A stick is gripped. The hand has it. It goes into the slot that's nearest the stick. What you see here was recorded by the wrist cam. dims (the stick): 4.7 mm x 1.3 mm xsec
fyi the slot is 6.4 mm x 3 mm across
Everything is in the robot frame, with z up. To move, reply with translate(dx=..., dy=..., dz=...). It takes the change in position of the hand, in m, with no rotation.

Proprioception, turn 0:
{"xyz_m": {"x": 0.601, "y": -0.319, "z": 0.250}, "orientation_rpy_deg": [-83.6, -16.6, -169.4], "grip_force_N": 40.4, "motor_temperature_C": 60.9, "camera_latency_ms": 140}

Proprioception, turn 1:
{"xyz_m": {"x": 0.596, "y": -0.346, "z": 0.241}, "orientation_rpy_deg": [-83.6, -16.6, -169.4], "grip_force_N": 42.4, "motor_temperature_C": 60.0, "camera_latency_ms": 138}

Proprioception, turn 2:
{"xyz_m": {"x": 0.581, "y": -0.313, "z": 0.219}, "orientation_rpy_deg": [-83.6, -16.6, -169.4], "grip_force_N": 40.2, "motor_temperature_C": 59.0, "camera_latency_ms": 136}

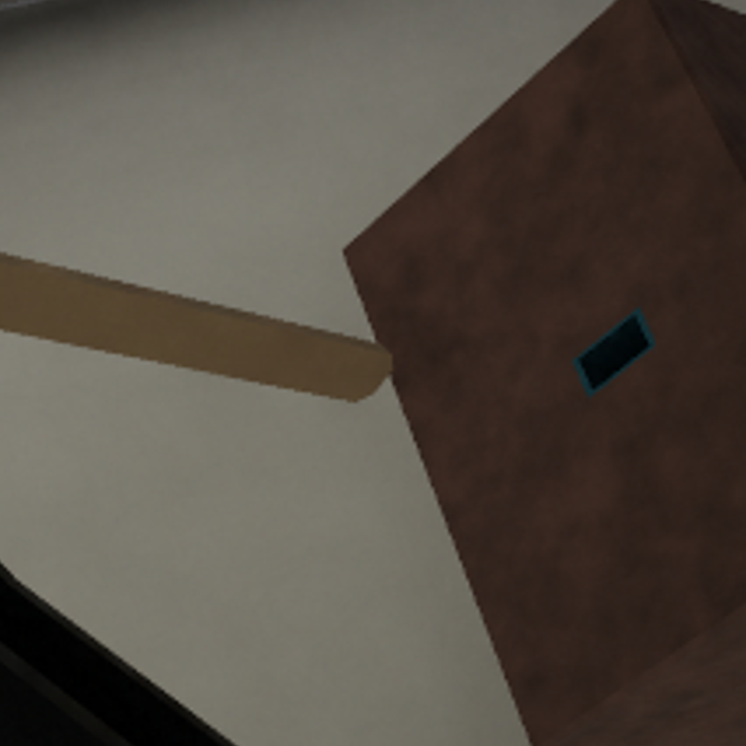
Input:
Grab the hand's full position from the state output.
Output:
{"x": 0.581, "y": -0.313, "z": 0.219}
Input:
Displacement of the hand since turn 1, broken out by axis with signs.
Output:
{"x": -0.015, "y": 0.033, "z": -0.022}
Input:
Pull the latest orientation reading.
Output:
[-83.6, -16.6, -169.4]
